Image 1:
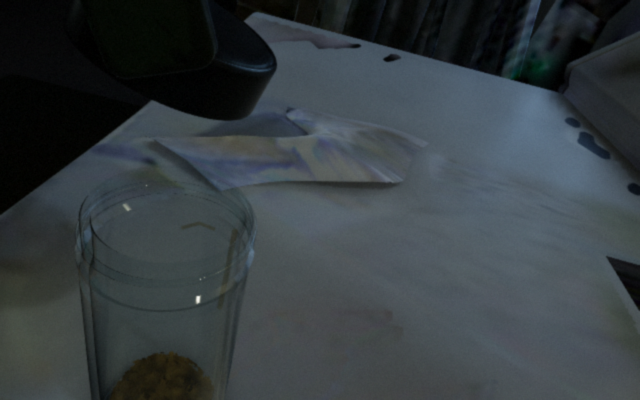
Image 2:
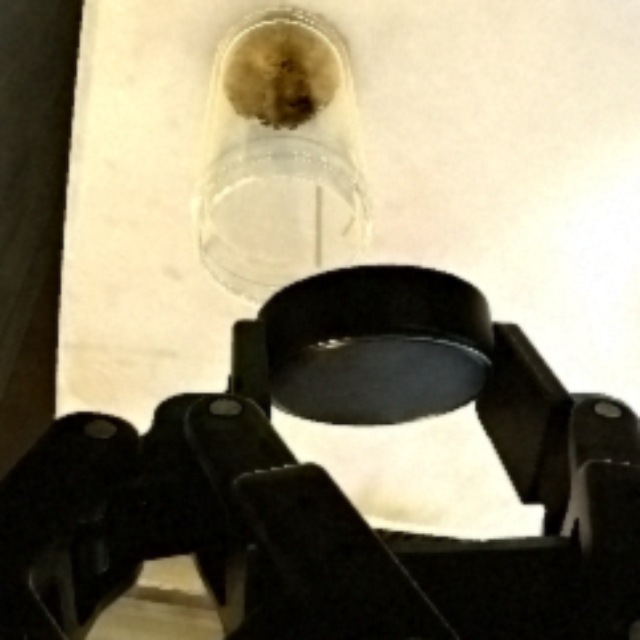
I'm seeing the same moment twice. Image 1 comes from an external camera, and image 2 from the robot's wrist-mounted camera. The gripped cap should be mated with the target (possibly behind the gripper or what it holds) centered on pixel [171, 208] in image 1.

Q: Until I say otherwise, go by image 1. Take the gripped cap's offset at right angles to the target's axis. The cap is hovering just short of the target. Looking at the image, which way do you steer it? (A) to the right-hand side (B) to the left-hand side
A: A
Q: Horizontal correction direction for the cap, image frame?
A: right
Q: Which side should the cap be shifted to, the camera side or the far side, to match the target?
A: The camera side, 20.8 mm.
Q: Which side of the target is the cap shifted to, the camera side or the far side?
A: The far side, 20.8 mm.
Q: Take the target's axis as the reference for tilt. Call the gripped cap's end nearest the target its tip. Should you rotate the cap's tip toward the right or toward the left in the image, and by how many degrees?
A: Toward the right, 20°
